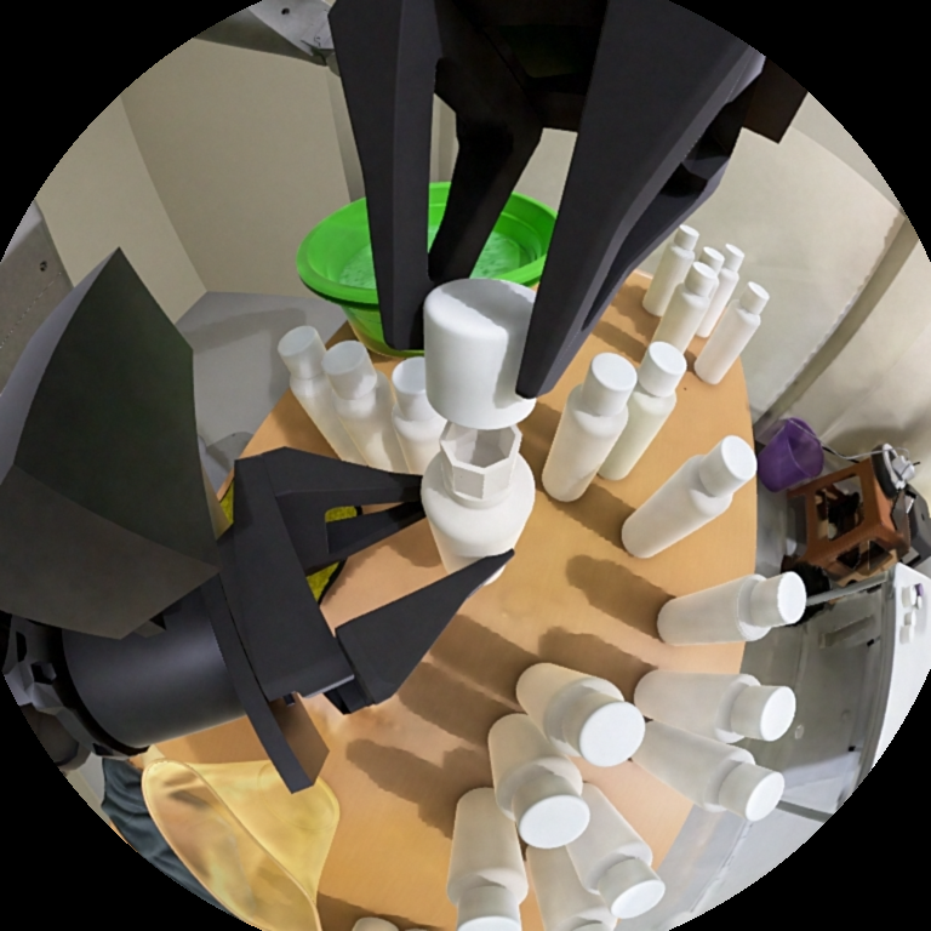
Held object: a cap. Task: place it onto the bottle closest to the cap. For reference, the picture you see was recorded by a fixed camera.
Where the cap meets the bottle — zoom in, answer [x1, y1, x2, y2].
[290, 290, 570, 570]
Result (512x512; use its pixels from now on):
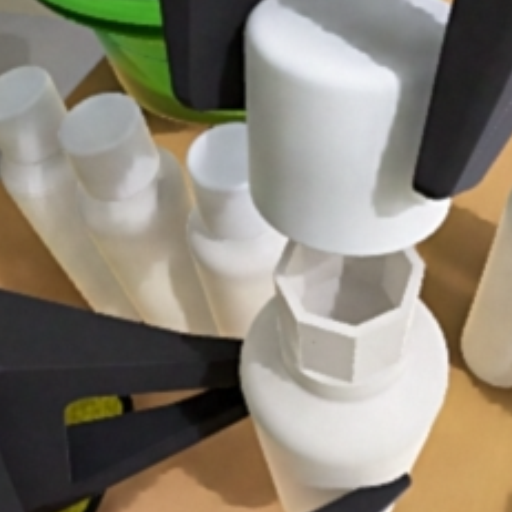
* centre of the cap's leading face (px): [349, 184]
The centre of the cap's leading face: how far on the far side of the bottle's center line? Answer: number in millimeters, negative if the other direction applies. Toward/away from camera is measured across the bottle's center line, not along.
6.5
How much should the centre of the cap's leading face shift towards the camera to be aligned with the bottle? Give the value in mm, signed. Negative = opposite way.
6.5
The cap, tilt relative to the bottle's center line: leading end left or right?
left
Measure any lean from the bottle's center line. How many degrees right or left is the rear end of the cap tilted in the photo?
3° right.
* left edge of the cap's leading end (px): [249, 178]
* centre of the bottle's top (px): [348, 268]
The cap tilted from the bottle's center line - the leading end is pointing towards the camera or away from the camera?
towards
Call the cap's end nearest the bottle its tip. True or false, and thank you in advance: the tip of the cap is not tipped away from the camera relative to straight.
True
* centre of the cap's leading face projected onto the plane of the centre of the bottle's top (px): [348, 228]
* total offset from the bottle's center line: 6.5 mm
